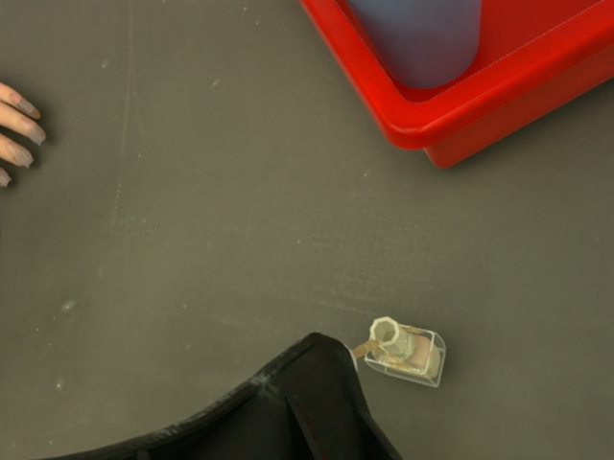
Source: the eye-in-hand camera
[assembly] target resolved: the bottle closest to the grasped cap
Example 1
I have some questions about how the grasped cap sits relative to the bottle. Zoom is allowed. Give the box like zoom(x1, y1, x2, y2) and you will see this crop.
zoom(320, 290, 420, 390)
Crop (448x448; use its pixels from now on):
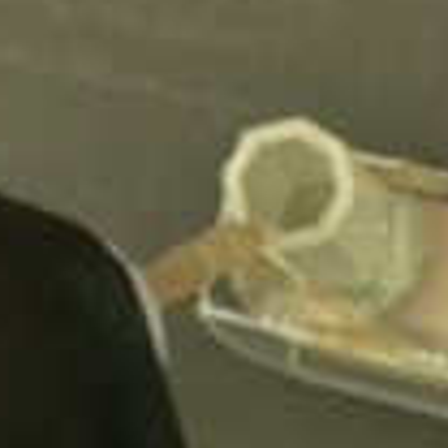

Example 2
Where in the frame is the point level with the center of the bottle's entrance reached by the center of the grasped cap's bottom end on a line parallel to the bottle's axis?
(261, 239)

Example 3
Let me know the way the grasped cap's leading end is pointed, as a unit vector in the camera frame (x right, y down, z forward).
[0.58, -0.09, 0.81]

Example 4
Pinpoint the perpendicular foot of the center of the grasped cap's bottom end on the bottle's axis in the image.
(282, 177)

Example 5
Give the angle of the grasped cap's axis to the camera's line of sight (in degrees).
33°

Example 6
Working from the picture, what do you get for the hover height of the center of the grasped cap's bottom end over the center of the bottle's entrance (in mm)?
3 mm

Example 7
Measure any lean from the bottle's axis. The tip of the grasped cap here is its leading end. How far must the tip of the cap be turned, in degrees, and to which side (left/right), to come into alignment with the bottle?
17 degrees, left

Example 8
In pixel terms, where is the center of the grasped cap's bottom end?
(254, 232)

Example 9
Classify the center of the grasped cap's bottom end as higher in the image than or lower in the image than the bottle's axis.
Lower

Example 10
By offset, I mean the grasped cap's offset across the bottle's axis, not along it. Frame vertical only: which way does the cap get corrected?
Toward the top

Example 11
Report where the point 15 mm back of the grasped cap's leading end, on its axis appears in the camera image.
(160, 283)

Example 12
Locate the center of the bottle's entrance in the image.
(288, 184)

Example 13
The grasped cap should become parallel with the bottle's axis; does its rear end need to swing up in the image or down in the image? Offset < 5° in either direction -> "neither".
Up
